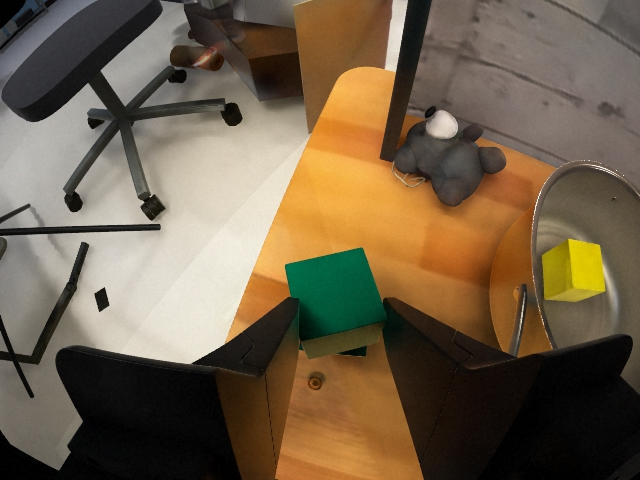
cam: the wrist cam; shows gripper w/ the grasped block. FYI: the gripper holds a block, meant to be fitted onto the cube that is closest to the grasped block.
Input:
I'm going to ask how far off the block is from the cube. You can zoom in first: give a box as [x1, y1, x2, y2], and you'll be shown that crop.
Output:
[270, 260, 420, 410]
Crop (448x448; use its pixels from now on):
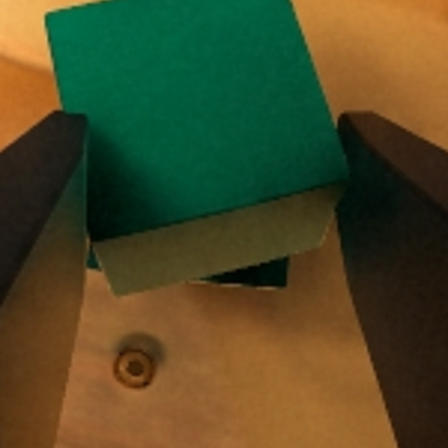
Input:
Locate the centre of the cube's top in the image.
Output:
(196, 181)
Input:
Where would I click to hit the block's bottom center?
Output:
(192, 177)
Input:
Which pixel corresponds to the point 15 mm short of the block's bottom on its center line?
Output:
(191, 138)
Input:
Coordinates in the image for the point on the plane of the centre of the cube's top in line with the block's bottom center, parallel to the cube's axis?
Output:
(192, 182)
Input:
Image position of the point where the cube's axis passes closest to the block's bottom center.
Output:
(196, 177)
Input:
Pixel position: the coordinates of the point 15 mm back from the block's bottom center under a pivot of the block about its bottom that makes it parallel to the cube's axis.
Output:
(192, 163)
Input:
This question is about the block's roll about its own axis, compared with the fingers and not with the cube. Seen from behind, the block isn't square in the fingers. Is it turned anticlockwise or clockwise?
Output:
anticlockwise
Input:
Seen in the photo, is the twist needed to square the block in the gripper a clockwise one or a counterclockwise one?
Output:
It's a clockwise twist.
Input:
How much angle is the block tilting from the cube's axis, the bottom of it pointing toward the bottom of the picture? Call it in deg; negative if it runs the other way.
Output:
+13
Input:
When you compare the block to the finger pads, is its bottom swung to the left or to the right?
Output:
right
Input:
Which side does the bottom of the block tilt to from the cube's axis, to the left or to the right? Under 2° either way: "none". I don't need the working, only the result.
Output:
none
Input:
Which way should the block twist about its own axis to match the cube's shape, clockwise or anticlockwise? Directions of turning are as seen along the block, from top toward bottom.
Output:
clockwise
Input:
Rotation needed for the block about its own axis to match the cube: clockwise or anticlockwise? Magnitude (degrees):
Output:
clockwise, 20°
